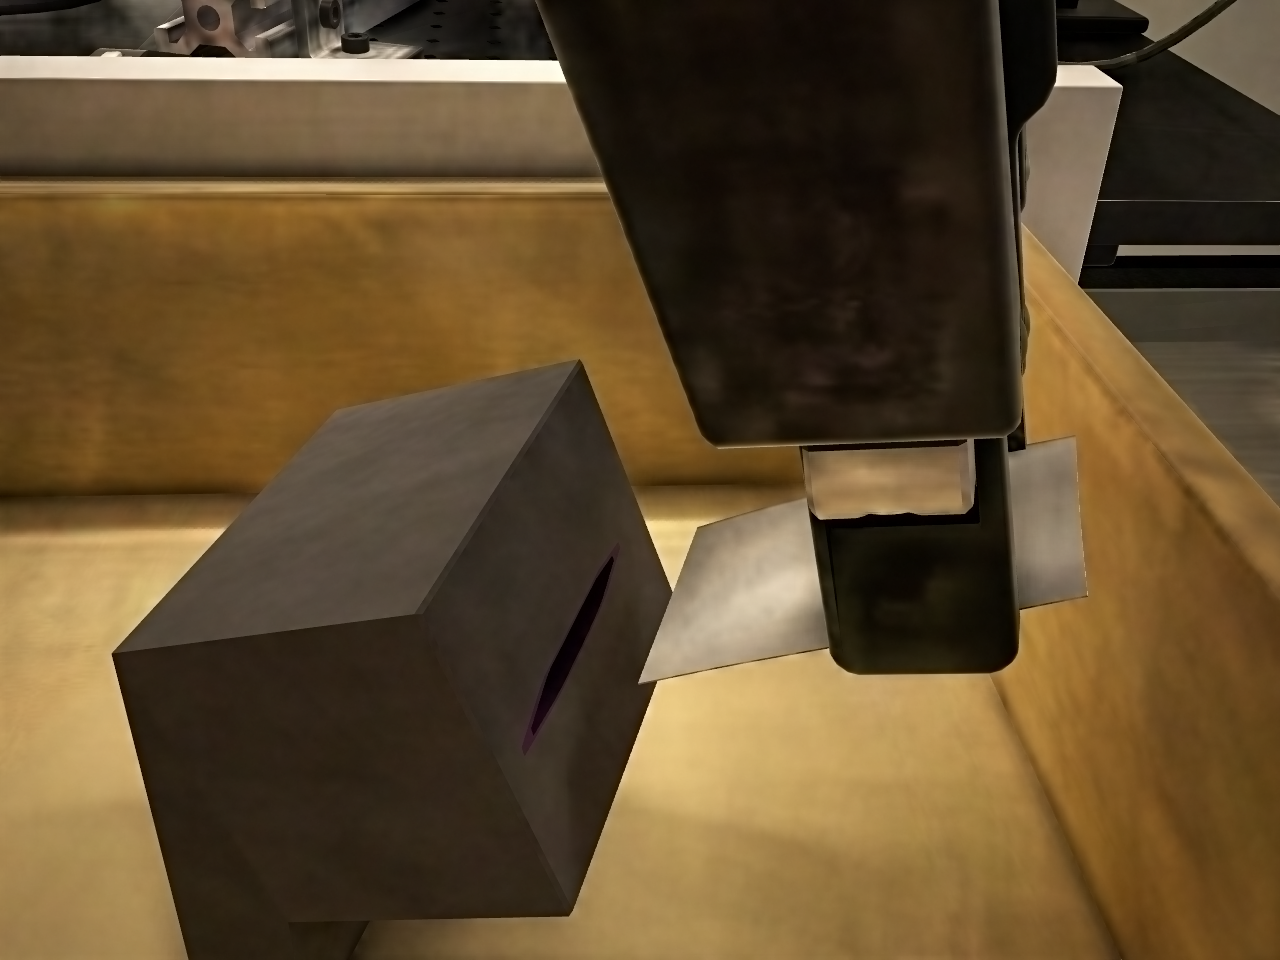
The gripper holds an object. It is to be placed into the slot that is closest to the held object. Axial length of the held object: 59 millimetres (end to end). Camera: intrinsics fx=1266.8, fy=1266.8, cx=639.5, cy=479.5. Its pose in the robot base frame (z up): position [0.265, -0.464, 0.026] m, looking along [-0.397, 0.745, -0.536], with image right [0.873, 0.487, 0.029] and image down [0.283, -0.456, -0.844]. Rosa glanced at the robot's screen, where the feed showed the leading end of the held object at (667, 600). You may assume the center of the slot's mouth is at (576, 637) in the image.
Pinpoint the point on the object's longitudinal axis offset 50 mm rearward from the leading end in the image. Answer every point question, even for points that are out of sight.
(1013, 519)

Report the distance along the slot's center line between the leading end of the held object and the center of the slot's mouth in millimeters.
11 mm

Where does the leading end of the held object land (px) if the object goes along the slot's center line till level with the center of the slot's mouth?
(600, 609)

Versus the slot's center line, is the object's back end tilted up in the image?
yes

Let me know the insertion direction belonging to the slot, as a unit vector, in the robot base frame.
[-0.91, -0.23, -0.36]

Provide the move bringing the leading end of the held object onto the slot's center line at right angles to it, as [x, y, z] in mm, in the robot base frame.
[1.6, -9.3, 1.9]

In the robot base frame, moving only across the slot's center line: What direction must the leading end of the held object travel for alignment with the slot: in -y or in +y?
-y

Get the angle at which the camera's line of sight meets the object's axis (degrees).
67 degrees

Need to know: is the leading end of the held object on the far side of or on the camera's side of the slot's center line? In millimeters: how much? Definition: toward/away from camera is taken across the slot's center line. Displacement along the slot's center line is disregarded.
far side, 9 mm

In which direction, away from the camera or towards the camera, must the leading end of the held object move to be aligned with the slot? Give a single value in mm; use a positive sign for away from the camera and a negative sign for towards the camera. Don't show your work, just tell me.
-9

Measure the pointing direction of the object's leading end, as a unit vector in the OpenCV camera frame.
[-0.89, 0.25, 0.39]

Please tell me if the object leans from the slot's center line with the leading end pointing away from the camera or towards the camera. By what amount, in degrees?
away, 1 degree

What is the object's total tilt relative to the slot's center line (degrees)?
6 degrees
